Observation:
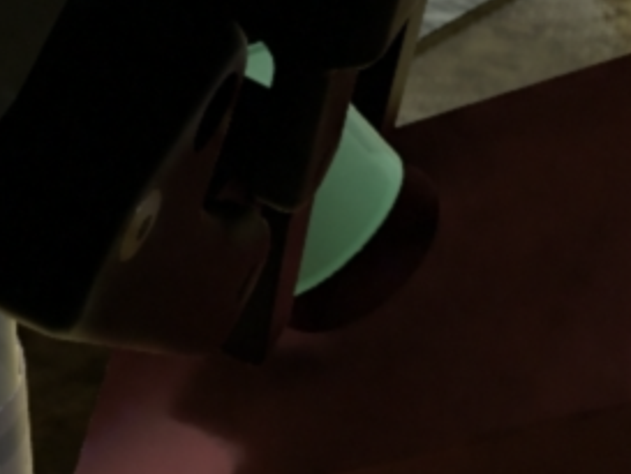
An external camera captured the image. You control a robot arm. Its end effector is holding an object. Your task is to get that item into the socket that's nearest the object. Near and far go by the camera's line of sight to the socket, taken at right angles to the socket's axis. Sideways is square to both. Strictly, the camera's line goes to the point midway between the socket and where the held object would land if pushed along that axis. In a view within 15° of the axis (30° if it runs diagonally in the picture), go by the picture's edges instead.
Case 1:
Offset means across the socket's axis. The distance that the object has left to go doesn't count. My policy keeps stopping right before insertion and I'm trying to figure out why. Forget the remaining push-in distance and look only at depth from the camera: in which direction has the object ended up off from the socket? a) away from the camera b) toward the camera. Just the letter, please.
b

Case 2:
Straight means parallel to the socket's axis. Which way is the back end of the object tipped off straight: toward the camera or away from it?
The back end is tipped away from the camera.

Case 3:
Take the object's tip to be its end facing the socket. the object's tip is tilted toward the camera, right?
yes
